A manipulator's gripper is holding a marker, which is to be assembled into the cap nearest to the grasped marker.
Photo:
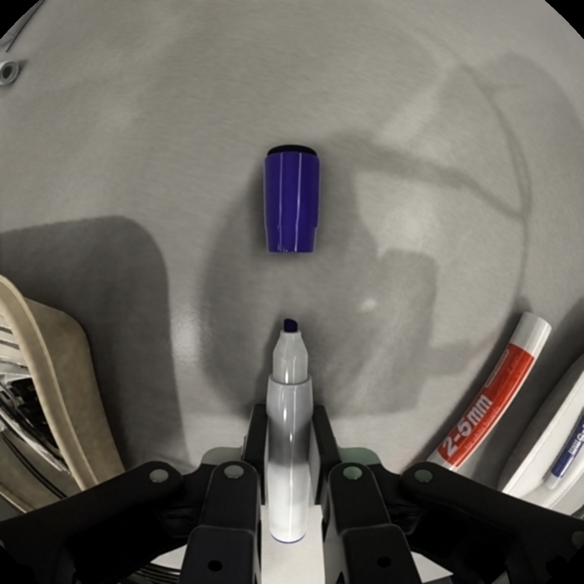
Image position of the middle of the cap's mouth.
(290, 252)

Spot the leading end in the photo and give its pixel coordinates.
(289, 318)

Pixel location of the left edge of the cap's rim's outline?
(270, 252)

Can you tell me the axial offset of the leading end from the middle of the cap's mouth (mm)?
21.9 mm

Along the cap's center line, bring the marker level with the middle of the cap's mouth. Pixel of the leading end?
(290, 252)

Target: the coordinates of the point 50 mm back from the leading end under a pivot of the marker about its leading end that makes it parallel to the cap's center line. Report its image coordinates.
(288, 435)

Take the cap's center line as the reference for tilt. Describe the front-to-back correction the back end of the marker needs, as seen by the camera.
Leaning away from the camera

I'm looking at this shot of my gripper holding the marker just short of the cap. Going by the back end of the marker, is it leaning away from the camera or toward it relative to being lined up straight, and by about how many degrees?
Toward the camera, 4°

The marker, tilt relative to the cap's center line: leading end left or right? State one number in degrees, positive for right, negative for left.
0
